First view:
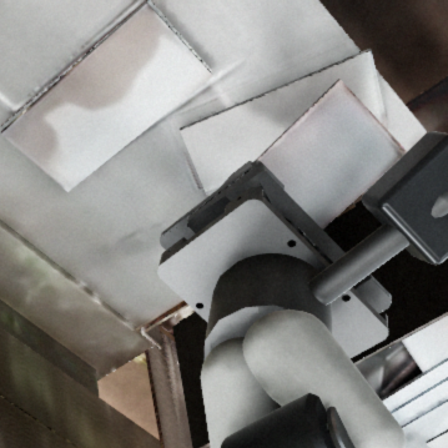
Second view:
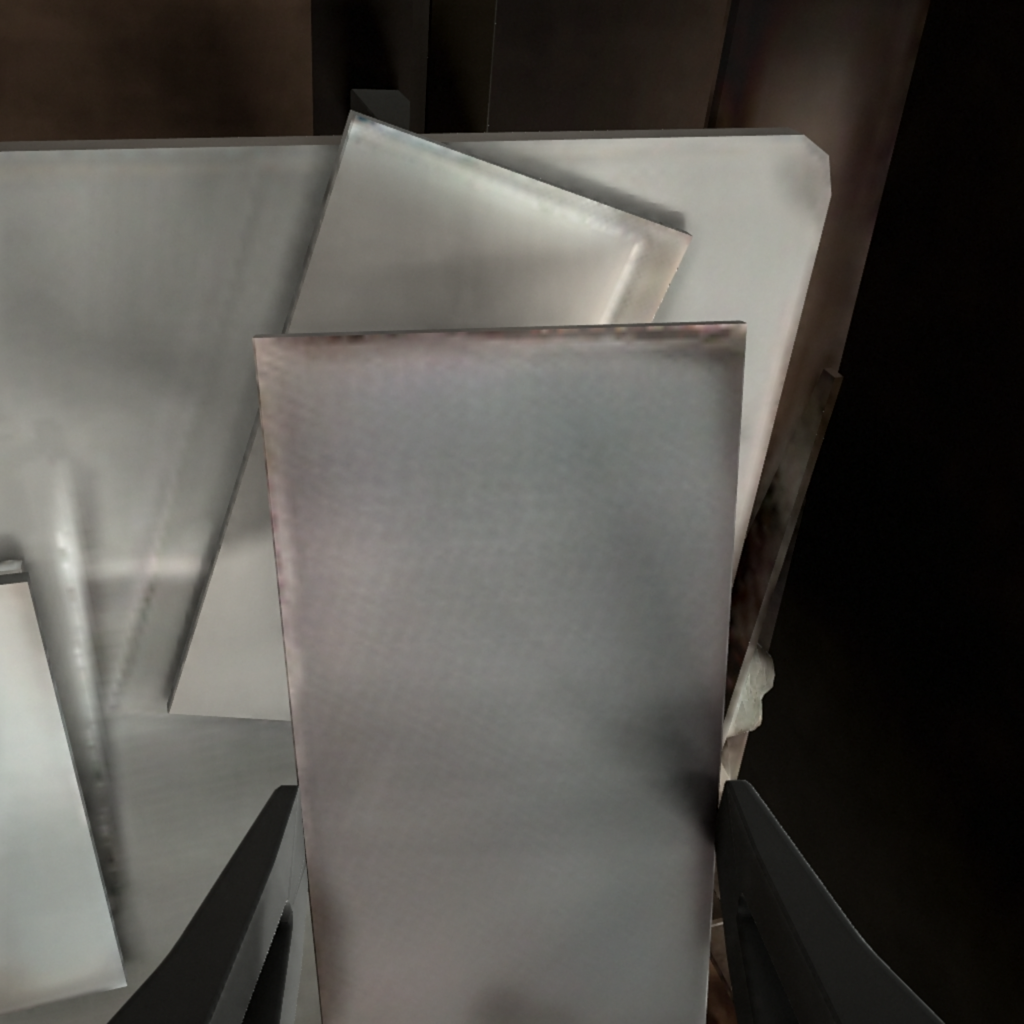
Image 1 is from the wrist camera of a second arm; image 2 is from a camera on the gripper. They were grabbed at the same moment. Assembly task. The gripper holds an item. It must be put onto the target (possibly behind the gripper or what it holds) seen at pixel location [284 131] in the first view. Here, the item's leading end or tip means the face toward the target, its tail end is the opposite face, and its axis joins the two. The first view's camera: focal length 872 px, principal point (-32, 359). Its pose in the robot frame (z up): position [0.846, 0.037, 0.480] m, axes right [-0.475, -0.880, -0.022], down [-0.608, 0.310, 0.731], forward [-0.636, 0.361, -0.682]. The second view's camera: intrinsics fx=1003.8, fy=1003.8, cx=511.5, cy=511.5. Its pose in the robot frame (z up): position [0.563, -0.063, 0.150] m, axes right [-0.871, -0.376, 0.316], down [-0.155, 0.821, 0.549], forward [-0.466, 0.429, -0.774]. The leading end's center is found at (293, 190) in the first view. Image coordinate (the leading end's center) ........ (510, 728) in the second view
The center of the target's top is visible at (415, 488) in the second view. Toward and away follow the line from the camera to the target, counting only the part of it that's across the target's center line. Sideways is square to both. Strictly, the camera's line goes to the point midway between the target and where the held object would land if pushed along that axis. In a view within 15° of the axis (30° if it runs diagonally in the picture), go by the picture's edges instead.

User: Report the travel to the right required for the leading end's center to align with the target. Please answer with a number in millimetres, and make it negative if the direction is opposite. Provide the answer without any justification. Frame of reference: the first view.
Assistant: 7.3
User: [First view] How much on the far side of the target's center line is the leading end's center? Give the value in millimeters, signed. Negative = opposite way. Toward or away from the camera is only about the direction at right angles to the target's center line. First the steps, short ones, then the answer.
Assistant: The first view: leading end at (293, 190), target at (284, 131)
The second view: leading end at (510, 728), target at (415, 488)
Let g be the gap along the axis, d the offset away from the first view's camera, and s the offset to the right in the first view
s ≈ -7.3 mm
In the first view it looks 33.5 mm out along the axis: 0.59 g + 0.8 d + 0.01 s = 33.5
In the second view it looks -1.8 mm across the axis (right is positive): 0.79 d + 0.61 s = -1.8
Solving: g = 52.3 mm, d = 3.4 mm
So: 3.4
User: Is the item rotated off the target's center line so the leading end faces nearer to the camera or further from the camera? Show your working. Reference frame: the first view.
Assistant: Leading end at (293, 190)
10 mm back along its center line: (298, 194)
If it were straight, that would be at (297, 200)
The difference has a component of 4.1 px nearer to the camera
At about 1.32 px/mm, that's 4.1 / 1.32 = 3.1 mm
Its tail end leans asin(3.1 / 10) = 18° that way, so its leading end points further from the camera
So: Further
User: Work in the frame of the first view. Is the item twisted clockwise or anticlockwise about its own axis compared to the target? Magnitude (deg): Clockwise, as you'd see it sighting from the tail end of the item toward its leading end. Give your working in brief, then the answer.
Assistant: Across its leading end, its midline runs from (219, 259) to (373, 115)
Matched to the target, that would run from (201, 233) to (390, 144)
So it's rolled about 21° anticlockwise
So: Anticlockwise, 21°
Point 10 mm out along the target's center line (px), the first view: (287, 140)
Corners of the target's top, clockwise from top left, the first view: (179, 130), (371, 49), (389, 131), (208, 201)
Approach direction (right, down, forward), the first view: [0.02, -0.73, 0.68]
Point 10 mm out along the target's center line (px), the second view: (429, 520)
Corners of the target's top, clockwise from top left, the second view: (352, 111), (696, 235), (456, 731), (165, 714)
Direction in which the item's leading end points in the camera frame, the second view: [-0.08, -0.32, 0.94]
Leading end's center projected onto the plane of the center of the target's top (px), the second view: (420, 524)
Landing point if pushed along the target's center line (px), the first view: (274, 140)
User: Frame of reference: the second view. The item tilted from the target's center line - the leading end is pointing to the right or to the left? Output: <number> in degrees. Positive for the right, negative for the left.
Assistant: 8
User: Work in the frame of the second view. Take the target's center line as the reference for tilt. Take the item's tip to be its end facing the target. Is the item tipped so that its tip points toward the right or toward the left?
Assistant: Its tip points toward the right.
